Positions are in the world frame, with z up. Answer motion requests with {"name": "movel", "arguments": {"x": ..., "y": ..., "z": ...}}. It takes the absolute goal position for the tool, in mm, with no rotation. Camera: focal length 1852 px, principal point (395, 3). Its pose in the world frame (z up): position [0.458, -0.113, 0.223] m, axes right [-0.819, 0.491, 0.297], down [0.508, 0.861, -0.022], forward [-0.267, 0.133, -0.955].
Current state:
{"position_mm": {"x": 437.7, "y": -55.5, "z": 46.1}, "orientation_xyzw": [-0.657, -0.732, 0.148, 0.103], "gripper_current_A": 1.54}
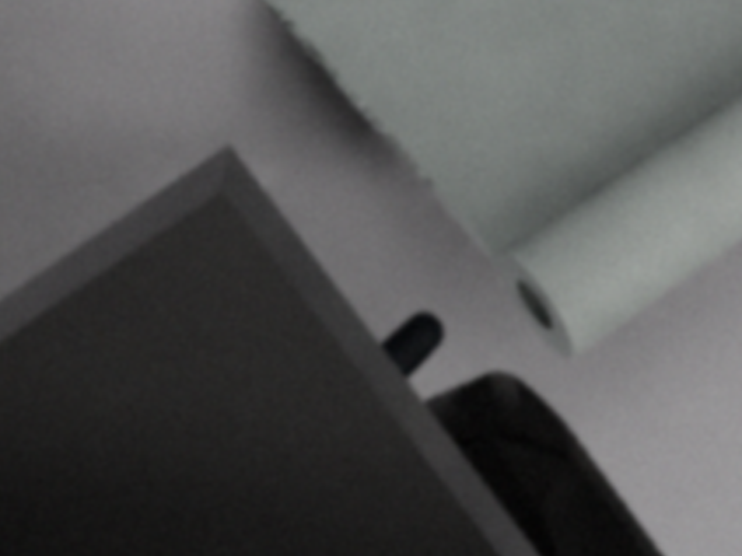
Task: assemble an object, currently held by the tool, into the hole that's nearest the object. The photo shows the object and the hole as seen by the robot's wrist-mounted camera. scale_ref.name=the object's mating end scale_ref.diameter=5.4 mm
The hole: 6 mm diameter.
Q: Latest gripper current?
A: 1.54 A
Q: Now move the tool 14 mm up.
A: {"name": "movel", "arguments": {"x": 437.7, "y": -55.5, "z": 60.1}}
